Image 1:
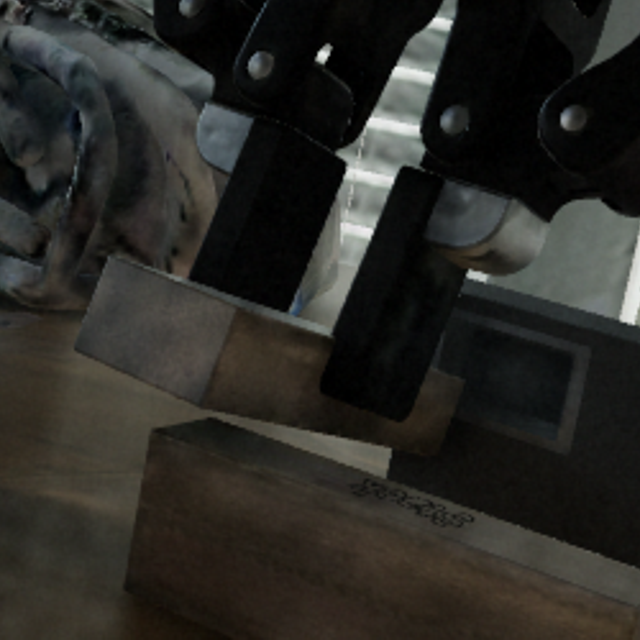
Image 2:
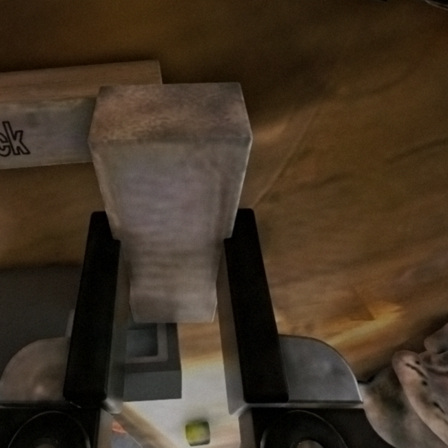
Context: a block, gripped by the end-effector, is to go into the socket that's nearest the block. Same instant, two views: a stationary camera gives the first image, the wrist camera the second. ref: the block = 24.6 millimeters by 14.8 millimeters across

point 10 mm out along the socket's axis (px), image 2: (111, 313)
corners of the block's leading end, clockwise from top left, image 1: (356, 336), (467, 381), (437, 458), (327, 410)
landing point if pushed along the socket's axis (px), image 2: (173, 306)
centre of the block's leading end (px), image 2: (173, 300)
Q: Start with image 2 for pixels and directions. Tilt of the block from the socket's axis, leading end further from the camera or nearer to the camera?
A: further
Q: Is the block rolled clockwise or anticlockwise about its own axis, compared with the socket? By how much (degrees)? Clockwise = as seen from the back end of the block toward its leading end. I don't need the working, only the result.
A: 4° clockwise
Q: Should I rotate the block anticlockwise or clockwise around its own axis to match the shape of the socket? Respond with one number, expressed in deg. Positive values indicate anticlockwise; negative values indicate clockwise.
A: 4
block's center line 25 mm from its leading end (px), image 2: (172, 262)
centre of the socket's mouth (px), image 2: (115, 333)
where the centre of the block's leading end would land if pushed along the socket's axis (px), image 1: (404, 394)
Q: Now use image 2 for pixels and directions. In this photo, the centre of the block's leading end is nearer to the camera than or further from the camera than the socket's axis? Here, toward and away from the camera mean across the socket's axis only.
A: further
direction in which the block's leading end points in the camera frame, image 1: [0.43, 0.20, 0.88]
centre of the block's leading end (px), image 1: (395, 396)
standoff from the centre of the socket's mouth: 3.1 mm
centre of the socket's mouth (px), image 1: (501, 377)
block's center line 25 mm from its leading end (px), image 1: (329, 377)
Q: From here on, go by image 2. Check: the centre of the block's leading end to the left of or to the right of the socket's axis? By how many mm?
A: 19.2 mm right
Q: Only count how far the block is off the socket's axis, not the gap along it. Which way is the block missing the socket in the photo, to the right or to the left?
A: It's missing it to the right.
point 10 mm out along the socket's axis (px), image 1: (474, 382)
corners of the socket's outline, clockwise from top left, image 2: (77, 313), (156, 308), (158, 355), (69, 360)
